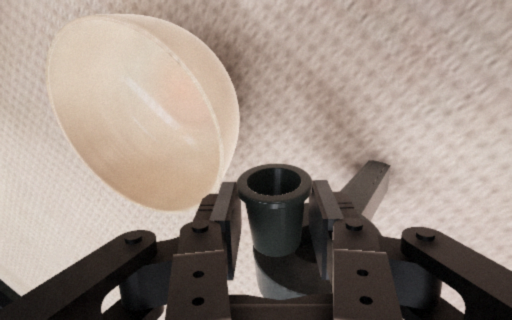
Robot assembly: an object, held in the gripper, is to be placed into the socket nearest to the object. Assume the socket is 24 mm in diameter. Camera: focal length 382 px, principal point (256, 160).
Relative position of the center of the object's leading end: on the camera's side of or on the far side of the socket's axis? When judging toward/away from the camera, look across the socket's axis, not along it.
Camera's side

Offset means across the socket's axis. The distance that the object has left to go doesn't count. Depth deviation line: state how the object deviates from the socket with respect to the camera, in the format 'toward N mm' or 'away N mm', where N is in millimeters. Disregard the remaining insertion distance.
toward 5.1 mm

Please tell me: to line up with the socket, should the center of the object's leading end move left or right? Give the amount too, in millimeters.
Right, 17.8 mm

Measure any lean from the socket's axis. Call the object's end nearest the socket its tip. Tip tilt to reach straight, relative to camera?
5° away from the camera.

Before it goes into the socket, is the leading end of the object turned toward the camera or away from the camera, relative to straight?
toward

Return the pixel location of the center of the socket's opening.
(318, 242)

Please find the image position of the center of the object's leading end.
(276, 242)

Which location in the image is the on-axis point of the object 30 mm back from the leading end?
(273, 181)

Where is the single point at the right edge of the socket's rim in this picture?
(345, 242)

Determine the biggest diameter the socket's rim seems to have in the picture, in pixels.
55 px

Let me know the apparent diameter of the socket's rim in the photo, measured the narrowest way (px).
39 px

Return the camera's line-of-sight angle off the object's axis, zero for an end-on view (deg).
50°

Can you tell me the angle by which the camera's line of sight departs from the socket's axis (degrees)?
46°

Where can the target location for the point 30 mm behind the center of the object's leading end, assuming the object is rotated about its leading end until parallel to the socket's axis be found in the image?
(272, 185)

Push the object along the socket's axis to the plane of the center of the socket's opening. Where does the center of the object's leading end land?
(277, 251)
